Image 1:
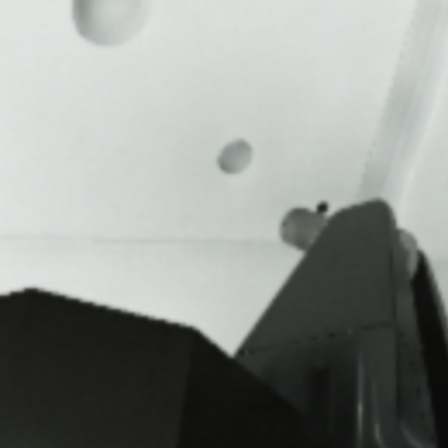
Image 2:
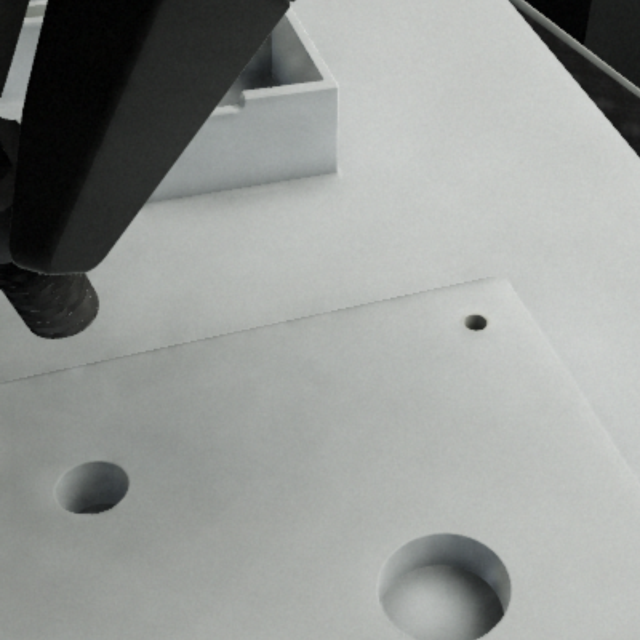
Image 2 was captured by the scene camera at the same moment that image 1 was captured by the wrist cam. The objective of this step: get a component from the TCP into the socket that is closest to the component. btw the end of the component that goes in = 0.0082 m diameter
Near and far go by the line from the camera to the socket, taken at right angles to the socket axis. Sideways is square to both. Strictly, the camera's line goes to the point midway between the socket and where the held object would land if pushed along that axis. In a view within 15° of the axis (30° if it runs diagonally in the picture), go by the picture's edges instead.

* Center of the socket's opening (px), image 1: [236, 157]
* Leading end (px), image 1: [294, 225]
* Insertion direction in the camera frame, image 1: [-0.50, -0.38, 0.77]
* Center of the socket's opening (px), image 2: [91, 486]
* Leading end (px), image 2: [63, 310]
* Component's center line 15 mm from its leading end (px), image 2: [17, 240]
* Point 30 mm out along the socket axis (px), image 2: [58, 324]
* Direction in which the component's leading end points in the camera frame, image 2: [-0.09, 0.50, 0.86]
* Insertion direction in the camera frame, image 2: [-0.16, 0.73, 0.66]
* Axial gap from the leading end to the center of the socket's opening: 31.7 mm
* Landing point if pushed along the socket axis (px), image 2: [97, 482]
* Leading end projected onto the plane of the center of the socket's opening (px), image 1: [232, 159]
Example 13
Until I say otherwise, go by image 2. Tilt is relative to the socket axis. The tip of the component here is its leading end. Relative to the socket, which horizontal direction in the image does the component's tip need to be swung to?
Left
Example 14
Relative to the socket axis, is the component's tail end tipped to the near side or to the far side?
Near side
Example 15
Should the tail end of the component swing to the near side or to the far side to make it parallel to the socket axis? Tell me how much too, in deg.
Far side, 15 deg
